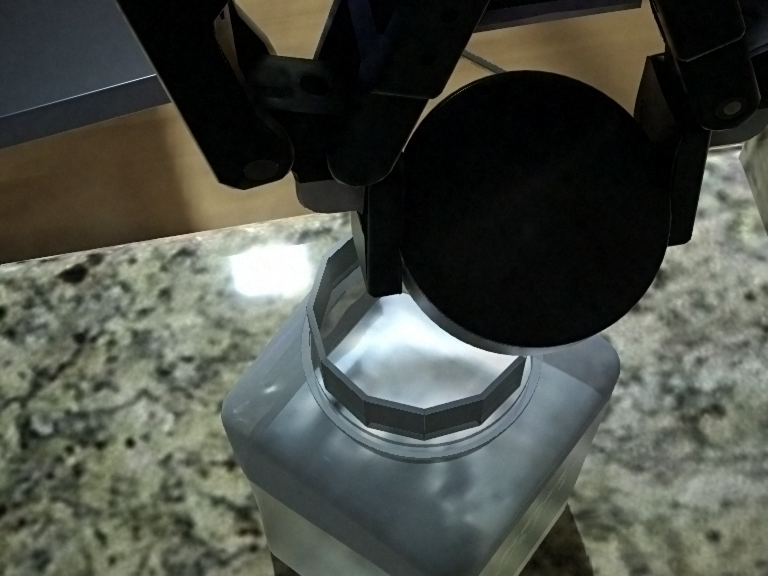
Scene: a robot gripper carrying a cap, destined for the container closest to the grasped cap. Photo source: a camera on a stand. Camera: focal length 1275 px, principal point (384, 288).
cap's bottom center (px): (519, 224)
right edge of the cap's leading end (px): (649, 238)
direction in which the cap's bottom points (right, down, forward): [-0.05, 0.12, 0.99]
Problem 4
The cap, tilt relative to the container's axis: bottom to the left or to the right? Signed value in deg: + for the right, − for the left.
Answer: -5.8
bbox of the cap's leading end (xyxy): [388, 96, 648, 356]
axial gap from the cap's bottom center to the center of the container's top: 12.2 mm
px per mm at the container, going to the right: 4.7
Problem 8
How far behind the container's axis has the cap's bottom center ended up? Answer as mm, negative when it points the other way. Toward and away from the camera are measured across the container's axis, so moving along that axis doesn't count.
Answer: 15.2
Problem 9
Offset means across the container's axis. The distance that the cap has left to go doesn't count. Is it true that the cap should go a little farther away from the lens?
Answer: No
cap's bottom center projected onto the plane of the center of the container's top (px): (515, 251)
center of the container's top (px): (422, 306)
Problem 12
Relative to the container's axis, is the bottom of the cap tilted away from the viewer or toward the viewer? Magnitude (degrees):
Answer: 18.7° away
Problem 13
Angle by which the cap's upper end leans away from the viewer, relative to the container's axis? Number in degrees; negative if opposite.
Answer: -18.7
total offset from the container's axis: 24.2 mm
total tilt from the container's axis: 19.6°
